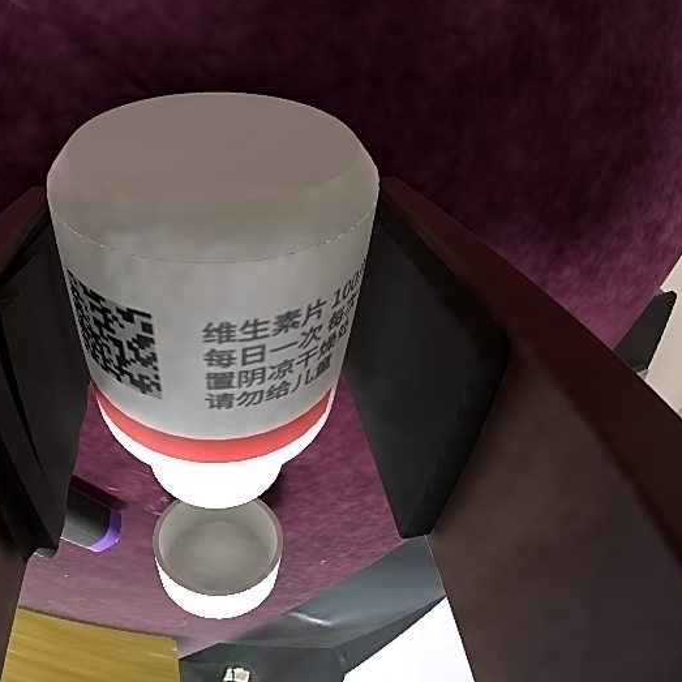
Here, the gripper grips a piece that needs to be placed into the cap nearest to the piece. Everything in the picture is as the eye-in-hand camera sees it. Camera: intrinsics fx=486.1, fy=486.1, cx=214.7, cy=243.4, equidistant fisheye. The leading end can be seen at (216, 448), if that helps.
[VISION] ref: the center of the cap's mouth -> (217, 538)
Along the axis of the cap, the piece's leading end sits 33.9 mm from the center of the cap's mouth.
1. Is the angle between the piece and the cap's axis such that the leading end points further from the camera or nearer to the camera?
Further
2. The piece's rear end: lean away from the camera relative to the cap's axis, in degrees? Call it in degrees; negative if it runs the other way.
-6
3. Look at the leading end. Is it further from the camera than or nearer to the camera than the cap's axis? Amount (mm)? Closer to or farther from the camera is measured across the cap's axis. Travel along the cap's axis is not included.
Further, 1.7 mm
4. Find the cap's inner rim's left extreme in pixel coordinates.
(158, 538)
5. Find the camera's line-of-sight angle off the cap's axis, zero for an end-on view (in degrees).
27°
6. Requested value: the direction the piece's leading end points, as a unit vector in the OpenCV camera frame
[0.01, 0.83, 0.56]
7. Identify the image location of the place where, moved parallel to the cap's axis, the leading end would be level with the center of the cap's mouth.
(218, 532)
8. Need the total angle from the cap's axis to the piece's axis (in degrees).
6°
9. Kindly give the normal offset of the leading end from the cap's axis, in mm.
1.7 mm
